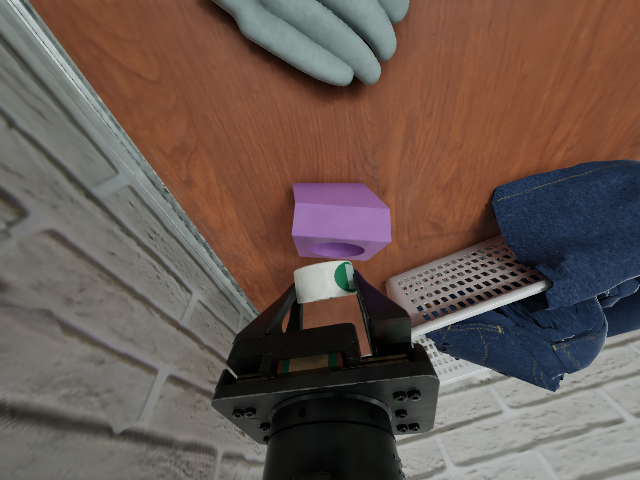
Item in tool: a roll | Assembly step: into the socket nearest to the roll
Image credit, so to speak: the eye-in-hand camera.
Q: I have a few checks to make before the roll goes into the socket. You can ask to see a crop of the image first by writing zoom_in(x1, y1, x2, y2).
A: zoom_in(260, 180, 400, 320)
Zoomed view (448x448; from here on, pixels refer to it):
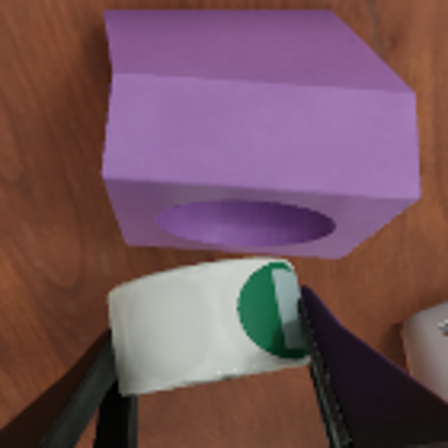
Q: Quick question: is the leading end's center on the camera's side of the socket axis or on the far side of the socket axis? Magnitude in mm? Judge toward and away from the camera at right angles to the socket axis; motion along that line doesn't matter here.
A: Can't tell exactly from this view: somewhere between 9.0 mm to the camera's side and 7.0 mm to the far side. I'd look again from closer, or from another side.
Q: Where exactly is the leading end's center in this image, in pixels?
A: (199, 279)
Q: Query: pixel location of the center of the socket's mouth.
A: (244, 226)
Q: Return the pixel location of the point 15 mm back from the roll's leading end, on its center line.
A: (208, 332)
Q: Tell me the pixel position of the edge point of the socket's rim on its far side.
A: (240, 245)
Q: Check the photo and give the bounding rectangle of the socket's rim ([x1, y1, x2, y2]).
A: [155, 199, 336, 246]
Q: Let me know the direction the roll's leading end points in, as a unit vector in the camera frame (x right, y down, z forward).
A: [-0.16, -0.94, 0.29]
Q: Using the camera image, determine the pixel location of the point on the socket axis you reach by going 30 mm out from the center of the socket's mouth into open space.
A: (240, 325)
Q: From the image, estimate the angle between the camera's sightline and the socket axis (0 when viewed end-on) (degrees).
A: 75
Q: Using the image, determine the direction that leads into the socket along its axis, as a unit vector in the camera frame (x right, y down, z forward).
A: [0.06, -0.95, 0.30]
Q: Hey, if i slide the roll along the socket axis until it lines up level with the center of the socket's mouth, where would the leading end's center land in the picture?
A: (203, 217)
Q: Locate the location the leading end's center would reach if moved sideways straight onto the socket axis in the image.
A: (241, 286)
